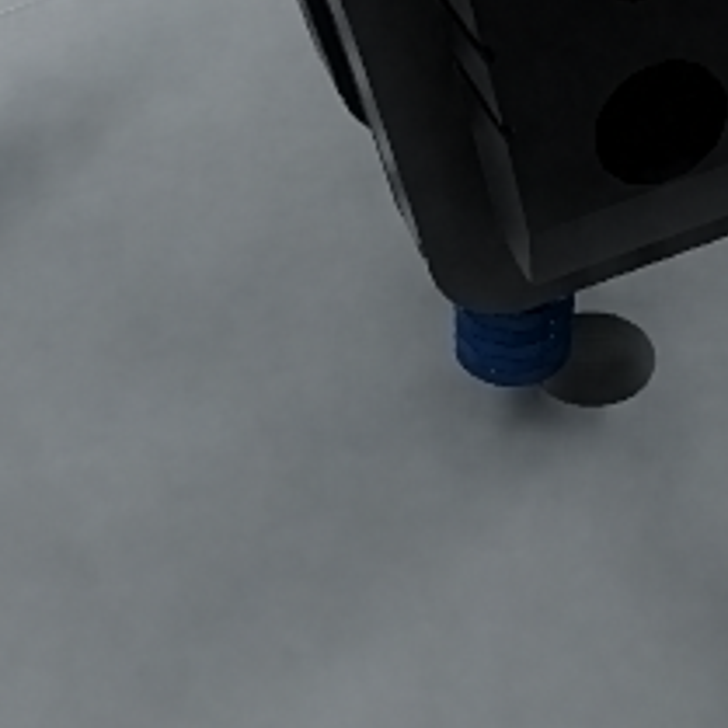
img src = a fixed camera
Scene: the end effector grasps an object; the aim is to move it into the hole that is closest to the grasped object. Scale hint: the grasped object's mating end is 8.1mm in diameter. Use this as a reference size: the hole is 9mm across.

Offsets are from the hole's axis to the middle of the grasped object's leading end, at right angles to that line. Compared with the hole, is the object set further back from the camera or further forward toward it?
Further forward
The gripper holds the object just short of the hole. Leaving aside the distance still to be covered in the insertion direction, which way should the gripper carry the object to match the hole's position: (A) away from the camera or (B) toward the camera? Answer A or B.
A
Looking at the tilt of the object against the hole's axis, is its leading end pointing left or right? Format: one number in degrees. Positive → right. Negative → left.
-5
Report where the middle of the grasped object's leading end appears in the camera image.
(513, 345)
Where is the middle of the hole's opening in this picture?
(591, 356)
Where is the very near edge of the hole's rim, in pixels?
(595, 405)
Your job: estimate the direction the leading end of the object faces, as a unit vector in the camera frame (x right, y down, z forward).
[0.22, 0.59, 0.77]
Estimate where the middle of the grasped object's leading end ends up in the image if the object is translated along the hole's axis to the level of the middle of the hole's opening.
(516, 379)
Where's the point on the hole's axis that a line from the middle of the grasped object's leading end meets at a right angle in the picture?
(590, 322)
